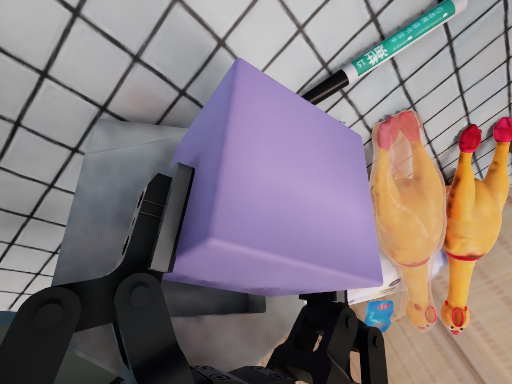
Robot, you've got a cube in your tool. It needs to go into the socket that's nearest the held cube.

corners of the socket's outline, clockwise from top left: (151, 172), (260, 197), (266, 312), (131, 320)

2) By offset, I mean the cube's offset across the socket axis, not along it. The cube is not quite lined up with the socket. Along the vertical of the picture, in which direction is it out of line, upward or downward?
Upward
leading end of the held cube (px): (222, 222)
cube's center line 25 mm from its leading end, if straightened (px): (246, 209)
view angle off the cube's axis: 32 degrees

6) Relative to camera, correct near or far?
Near

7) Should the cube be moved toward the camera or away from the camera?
toward the camera
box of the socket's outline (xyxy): [131, 172, 266, 320]
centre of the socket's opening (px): (210, 245)
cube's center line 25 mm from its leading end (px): (246, 208)

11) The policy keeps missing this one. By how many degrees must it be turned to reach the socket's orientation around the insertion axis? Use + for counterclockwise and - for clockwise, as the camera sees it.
8°

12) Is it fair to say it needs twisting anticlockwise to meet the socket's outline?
Yes
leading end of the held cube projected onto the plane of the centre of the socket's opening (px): (216, 225)
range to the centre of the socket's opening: 15.2 cm
